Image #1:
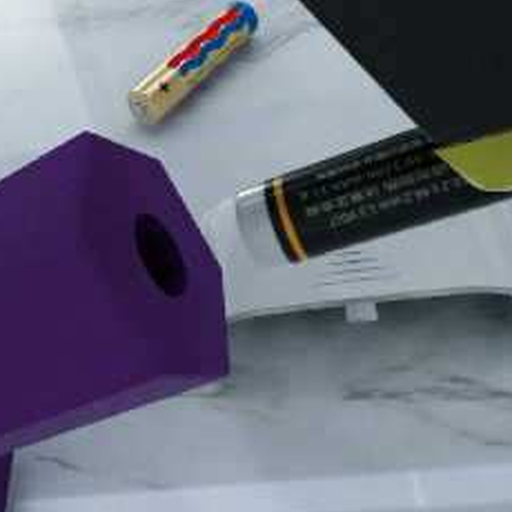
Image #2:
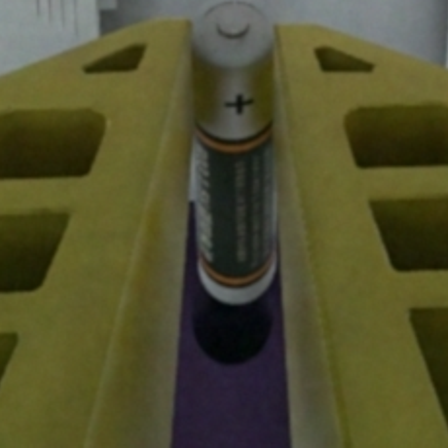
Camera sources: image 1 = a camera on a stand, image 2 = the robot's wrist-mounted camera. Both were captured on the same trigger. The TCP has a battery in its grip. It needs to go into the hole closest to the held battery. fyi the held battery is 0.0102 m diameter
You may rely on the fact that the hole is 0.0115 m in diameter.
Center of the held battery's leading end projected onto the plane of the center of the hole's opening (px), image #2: x=238, y=298
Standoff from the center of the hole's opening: 10.8 mm
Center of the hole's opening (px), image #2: x=232, y=313
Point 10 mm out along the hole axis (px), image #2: x=231, y=282

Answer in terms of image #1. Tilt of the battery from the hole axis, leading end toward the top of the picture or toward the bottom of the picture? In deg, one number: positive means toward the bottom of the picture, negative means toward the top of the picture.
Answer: -6

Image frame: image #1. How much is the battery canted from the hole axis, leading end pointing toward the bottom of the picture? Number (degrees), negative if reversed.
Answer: -6

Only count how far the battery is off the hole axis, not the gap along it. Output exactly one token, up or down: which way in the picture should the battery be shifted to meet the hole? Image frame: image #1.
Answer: up

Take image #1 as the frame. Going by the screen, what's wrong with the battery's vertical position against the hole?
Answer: It's low

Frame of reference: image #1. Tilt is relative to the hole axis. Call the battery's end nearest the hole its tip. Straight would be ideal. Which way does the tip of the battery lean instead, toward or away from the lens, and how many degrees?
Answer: Toward the lens, 5°

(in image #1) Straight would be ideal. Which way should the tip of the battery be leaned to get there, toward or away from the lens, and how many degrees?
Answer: Away from the lens, 5°
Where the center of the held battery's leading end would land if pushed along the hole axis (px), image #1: x=169, y=267
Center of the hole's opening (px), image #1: x=161, y=255

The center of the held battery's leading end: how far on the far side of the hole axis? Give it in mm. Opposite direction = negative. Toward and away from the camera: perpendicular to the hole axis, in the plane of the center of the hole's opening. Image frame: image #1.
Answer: 0.5
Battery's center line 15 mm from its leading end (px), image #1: x=380, y=189
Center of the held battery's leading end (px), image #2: x=237, y=264
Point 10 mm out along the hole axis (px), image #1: x=233, y=222
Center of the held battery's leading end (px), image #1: x=247, y=232

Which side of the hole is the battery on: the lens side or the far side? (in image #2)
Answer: the far side

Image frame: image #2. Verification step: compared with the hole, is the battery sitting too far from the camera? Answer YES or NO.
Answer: YES
